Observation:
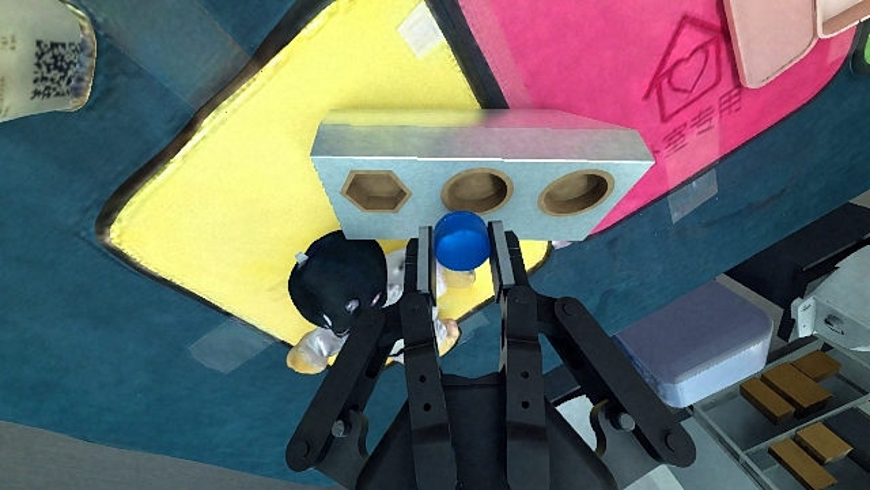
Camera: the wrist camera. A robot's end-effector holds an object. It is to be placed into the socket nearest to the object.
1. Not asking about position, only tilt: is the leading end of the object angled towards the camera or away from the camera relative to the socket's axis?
Away

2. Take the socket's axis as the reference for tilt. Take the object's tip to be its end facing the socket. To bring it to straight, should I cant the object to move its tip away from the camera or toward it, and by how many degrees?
Tip toward the camera, 19°

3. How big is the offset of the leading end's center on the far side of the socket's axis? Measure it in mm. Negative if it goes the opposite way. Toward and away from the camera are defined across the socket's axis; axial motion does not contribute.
7

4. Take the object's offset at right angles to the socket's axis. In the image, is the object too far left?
Yes

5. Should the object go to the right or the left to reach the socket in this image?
The right
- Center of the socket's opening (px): (476, 194)
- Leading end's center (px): (460, 232)
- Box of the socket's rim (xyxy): [446, 172, 507, 213]
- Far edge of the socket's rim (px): (477, 212)
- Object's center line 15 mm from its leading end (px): (461, 250)
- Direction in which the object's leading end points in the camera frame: [0.02, -0.65, 0.76]
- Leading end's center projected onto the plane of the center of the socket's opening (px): (458, 204)
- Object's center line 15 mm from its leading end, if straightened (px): (462, 256)
